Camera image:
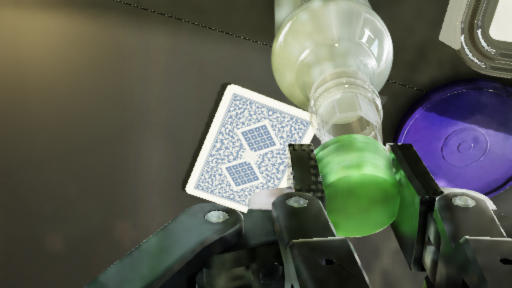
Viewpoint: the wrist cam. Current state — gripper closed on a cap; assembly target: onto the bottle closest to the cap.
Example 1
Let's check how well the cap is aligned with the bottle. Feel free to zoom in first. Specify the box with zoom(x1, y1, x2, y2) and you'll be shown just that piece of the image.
zoom(270, 80, 430, 240)
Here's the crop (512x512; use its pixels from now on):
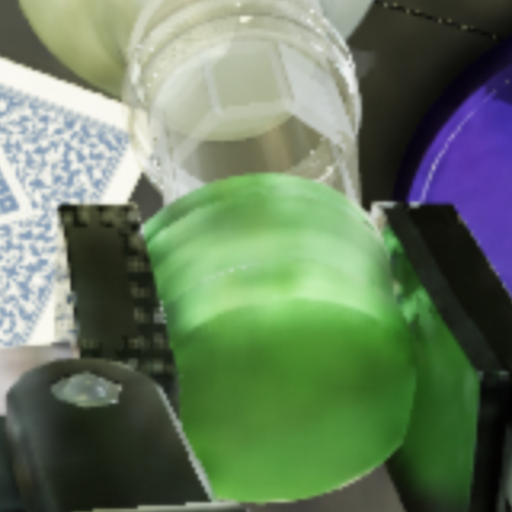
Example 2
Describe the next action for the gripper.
Tilt the cap's tail end 7.9° to the near side, pivoting on its leading end. Move the cap 3 mm right and 4 mm to the near side. Then slide it straight on.
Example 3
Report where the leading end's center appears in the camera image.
(251, 278)
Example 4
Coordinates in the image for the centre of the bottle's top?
(261, 189)
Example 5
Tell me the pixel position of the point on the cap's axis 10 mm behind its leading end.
(267, 350)
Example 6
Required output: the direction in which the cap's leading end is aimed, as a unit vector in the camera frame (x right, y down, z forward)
[0.00, -0.61, 0.79]
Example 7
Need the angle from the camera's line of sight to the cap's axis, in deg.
41.2
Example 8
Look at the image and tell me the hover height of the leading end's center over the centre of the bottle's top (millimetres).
9
